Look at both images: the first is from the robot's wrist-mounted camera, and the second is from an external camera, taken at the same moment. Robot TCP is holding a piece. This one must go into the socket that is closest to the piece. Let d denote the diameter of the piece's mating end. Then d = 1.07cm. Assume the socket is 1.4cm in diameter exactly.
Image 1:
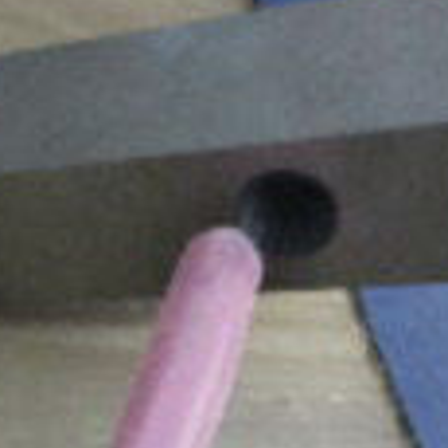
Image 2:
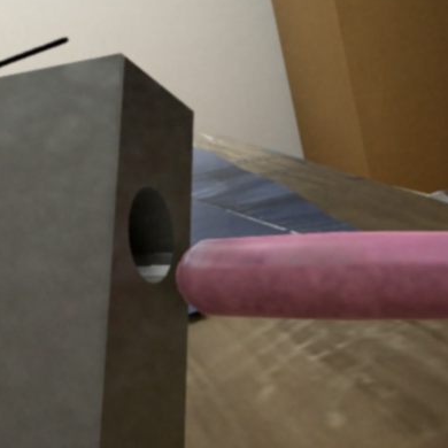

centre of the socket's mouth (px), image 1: (286, 215)
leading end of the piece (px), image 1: (229, 244)
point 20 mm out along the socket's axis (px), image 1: (256, 318)
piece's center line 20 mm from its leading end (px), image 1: (190, 351)
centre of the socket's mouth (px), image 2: (151, 234)
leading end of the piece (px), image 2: (182, 277)
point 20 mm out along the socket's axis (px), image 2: (281, 225)
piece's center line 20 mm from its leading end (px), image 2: (321, 276)
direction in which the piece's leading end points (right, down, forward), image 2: [-0.86, 0.12, 0.50]
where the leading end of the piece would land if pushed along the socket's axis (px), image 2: (149, 279)
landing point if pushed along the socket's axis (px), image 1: (238, 218)
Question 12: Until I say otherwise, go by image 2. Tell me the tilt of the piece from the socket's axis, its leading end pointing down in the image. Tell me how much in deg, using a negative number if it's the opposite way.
-1.7
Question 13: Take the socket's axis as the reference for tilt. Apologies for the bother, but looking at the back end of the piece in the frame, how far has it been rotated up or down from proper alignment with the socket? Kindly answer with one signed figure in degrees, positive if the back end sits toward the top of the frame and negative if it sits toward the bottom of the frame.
-1.7°
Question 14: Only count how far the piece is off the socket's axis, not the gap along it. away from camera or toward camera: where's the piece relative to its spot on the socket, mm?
toward camera, 1.7 mm
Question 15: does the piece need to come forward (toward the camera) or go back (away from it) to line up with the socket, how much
back, 1.7 mm
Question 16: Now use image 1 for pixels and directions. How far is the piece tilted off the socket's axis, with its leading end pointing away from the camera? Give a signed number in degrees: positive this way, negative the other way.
-1.3
